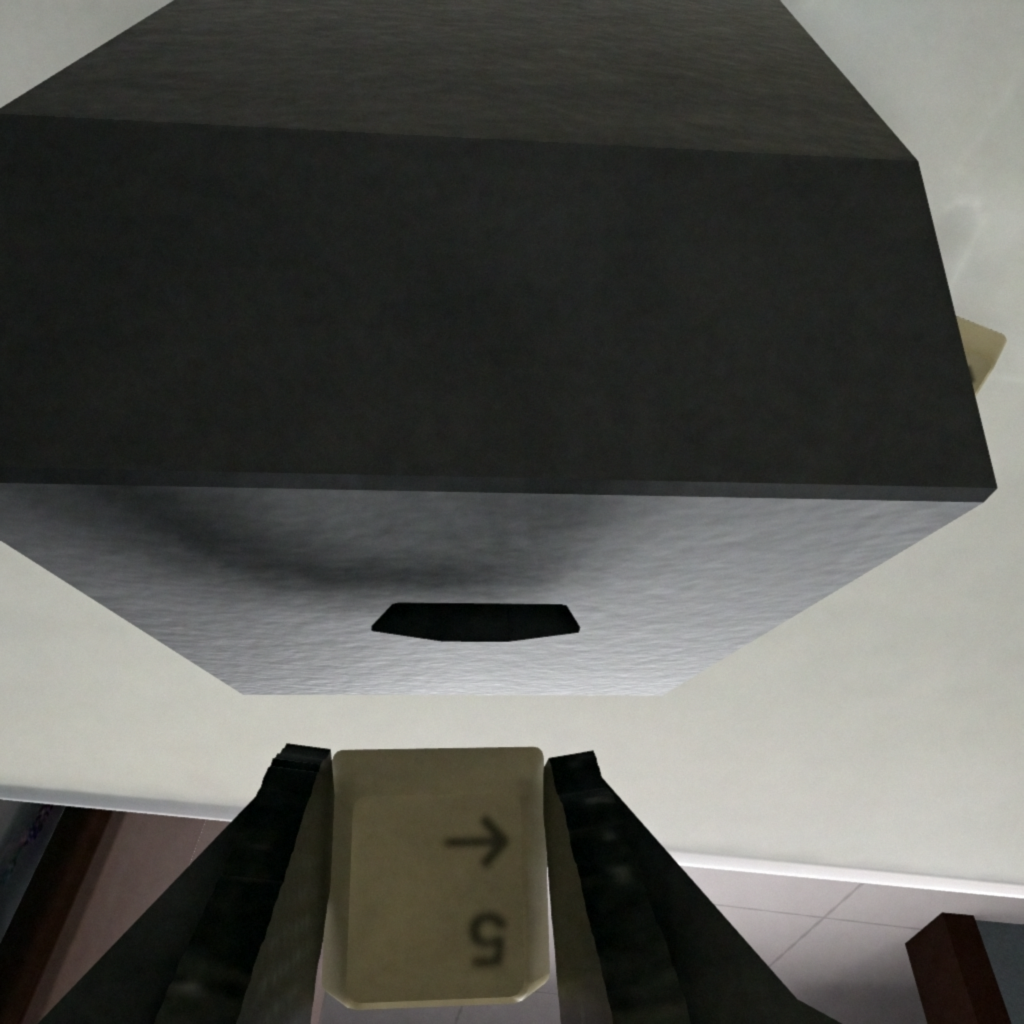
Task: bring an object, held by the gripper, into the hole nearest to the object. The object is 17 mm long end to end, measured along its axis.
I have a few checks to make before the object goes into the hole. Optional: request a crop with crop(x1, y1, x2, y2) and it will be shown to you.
crop(180, 444, 760, 1024)
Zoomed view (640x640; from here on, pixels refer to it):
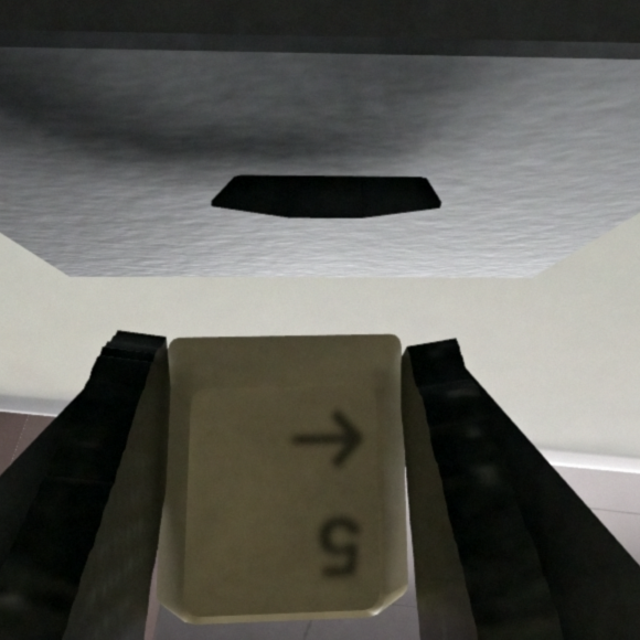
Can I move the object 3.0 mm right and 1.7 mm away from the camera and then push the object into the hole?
No. Swing the object's rear end 3 degrees towards the camera, pivoting on its leading end. Then make that move, and guide it straight in.
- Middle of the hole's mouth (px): (328, 199)
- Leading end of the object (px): (285, 334)
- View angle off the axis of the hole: 77 degrees
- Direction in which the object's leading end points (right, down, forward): [-0.02, -0.95, 0.32]
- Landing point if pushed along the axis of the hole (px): (288, 193)
